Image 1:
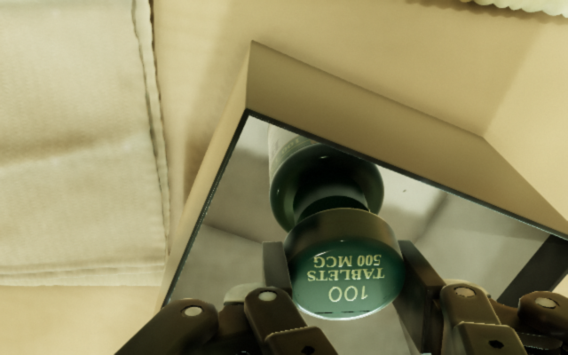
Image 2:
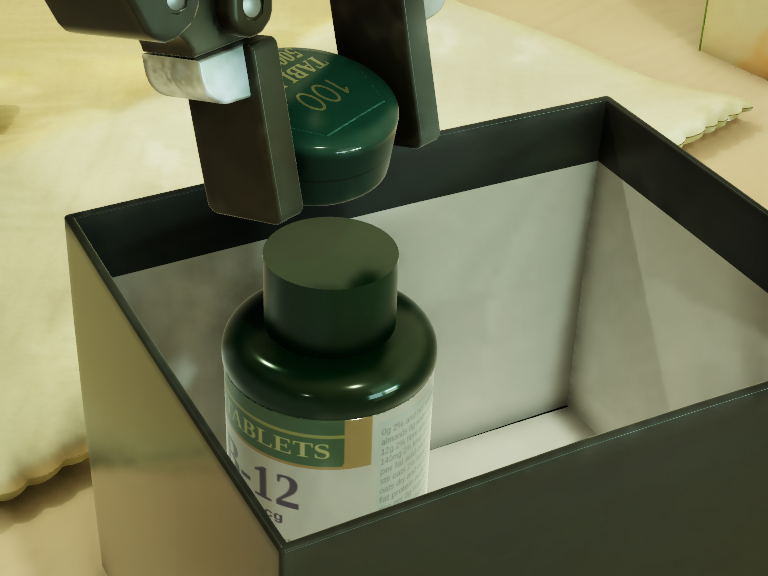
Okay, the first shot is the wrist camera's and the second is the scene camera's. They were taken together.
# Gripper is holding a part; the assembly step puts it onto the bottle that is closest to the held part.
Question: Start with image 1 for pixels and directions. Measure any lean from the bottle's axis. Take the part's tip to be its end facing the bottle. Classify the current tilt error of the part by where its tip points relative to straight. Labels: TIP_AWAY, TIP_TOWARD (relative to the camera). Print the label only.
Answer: TIP_TOWARD
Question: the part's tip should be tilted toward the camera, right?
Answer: no
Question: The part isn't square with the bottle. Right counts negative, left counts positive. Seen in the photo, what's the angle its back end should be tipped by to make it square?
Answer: -3°
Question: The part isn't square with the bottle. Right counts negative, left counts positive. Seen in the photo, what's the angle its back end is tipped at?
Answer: 3°
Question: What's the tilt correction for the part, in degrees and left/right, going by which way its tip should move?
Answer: 3° left
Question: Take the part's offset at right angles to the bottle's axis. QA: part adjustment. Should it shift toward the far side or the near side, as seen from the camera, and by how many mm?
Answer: Far side, 7.8 mm
